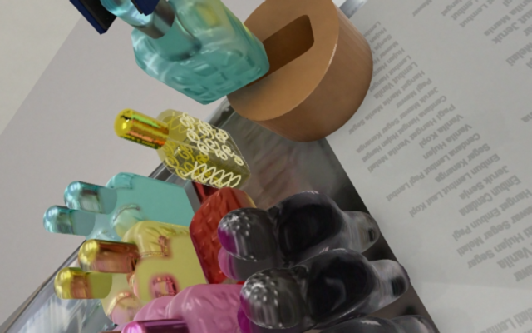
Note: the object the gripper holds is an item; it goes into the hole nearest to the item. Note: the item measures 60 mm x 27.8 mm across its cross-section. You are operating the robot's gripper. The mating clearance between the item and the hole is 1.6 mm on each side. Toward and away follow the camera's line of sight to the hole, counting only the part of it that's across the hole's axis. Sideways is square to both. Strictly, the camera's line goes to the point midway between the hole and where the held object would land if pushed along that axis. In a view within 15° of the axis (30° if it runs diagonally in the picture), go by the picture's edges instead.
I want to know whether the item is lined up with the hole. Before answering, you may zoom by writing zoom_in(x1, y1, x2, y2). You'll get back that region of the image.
zoom_in(90, 0, 370, 280)
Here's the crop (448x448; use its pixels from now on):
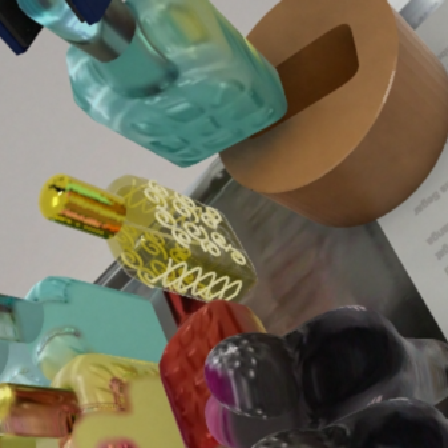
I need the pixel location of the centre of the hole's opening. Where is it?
[295, 83]
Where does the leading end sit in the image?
[227, 120]
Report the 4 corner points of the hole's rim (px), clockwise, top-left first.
[239, 91], [348, 17], [361, 74], [246, 144]
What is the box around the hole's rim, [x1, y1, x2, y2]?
[239, 17, 361, 144]
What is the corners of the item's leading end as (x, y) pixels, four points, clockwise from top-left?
[169, 123], [276, 64], [292, 116], [181, 173]
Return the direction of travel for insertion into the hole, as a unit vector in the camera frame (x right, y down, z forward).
[0.62, 0.24, 0.74]
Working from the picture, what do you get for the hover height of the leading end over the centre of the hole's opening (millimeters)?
9.6
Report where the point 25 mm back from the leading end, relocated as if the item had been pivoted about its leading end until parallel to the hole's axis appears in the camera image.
[187, 95]
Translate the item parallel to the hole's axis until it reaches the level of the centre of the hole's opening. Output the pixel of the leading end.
[241, 128]
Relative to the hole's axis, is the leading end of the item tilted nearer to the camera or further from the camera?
Further
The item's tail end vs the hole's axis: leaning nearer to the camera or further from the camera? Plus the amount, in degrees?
13° nearer
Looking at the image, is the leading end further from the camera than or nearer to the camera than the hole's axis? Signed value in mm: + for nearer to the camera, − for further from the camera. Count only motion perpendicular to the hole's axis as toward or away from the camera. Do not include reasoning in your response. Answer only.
-14.6
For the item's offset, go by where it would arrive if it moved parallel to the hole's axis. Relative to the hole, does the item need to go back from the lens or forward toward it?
Forward toward the lens, 14.6 mm.
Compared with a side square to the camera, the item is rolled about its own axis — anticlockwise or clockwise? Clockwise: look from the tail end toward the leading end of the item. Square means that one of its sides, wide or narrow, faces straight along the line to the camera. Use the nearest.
Clockwise
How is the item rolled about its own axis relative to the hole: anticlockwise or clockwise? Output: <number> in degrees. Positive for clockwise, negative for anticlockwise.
-4
